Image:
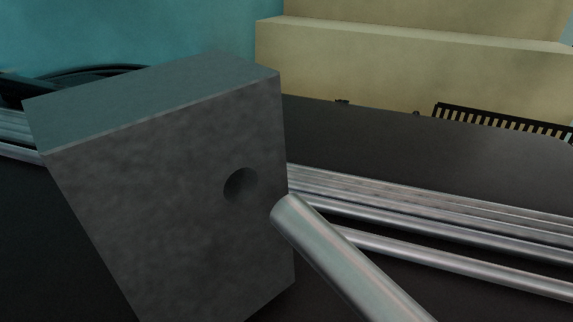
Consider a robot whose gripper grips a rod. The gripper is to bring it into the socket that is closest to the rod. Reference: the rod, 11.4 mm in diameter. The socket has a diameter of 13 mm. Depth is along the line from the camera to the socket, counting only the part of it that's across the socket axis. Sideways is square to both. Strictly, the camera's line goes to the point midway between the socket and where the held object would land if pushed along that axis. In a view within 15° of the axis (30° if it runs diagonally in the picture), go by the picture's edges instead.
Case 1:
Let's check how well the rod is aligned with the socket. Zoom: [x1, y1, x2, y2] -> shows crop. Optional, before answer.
[170, 82, 410, 322]
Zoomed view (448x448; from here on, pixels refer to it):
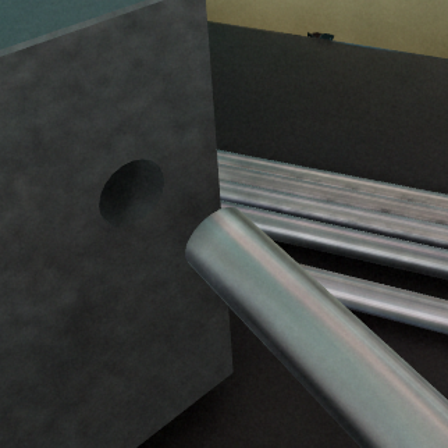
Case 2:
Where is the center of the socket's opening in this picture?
[132, 193]
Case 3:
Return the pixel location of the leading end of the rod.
[214, 236]
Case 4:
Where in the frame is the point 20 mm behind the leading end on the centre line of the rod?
[303, 324]
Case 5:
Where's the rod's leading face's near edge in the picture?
[199, 223]
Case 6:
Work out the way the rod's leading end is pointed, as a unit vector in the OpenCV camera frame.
[-0.62, -0.53, 0.58]
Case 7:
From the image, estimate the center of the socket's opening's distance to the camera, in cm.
10.5 cm
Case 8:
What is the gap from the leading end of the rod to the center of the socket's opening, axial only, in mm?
17
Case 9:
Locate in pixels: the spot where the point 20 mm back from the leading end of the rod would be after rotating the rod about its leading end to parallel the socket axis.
[307, 311]
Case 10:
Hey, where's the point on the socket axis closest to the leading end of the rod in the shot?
[193, 245]
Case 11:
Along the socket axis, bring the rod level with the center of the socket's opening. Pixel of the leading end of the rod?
[152, 186]
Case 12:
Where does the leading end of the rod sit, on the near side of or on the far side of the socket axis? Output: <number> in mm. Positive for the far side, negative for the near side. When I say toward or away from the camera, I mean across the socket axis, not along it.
3
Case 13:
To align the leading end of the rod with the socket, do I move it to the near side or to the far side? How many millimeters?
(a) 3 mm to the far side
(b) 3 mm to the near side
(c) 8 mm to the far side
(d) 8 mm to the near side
b
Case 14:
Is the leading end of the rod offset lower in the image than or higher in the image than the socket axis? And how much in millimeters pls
3 mm higher
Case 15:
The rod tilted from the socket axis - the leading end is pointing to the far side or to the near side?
Near side
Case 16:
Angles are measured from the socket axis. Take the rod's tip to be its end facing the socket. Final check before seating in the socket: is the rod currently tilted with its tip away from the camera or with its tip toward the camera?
It is tilted with its tip 6° toward the camera.
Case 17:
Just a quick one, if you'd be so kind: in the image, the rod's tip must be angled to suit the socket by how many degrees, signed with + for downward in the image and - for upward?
+5°
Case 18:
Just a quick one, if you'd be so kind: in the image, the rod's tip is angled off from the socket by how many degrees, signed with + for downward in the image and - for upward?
-5°
